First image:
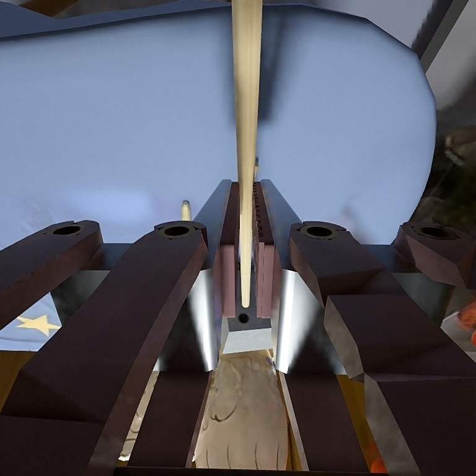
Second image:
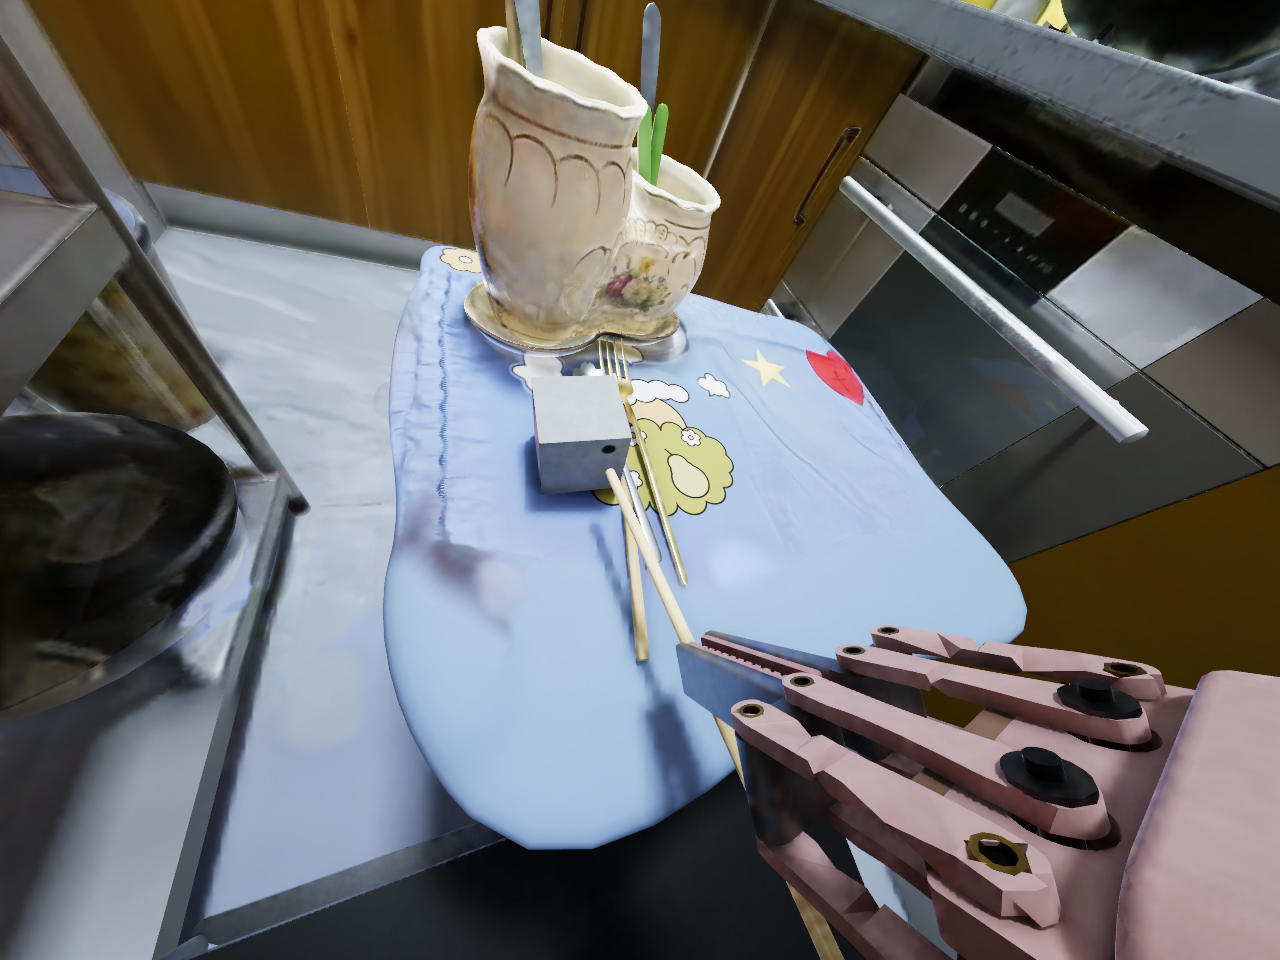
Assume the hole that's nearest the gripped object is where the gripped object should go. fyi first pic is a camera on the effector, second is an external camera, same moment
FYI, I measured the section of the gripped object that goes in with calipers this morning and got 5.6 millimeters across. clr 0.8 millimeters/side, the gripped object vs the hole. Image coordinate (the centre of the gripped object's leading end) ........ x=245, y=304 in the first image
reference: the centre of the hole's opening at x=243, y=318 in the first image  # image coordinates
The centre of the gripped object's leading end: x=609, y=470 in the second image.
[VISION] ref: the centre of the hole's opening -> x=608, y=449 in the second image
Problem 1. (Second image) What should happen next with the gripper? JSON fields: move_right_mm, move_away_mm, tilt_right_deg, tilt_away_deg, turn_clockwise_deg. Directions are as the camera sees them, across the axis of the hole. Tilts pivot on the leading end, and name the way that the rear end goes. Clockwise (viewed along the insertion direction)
{"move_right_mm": 2.3, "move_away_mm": -5.7, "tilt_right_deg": -10, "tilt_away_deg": -1, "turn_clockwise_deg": 0}
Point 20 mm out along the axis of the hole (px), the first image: x=248, y=306
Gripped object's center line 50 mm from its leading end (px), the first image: x=245, y=269
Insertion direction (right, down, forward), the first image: [-0.14, 0.64, 0.76]
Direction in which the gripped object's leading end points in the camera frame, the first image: [0.02, 0.60, 0.80]
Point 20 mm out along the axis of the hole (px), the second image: x=615, y=478
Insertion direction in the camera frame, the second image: [-0.23, -0.83, 0.51]
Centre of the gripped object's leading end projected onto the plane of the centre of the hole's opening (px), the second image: x=605, y=456
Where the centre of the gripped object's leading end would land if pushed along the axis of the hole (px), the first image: x=243, y=310
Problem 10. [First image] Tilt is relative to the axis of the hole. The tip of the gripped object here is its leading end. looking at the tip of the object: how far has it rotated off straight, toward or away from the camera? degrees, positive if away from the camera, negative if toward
+6°
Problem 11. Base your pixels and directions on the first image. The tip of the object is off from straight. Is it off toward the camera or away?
away
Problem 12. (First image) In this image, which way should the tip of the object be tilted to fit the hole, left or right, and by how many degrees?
Left, 8 degrees
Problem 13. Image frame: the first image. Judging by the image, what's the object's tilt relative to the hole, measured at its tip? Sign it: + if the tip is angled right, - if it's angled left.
8°
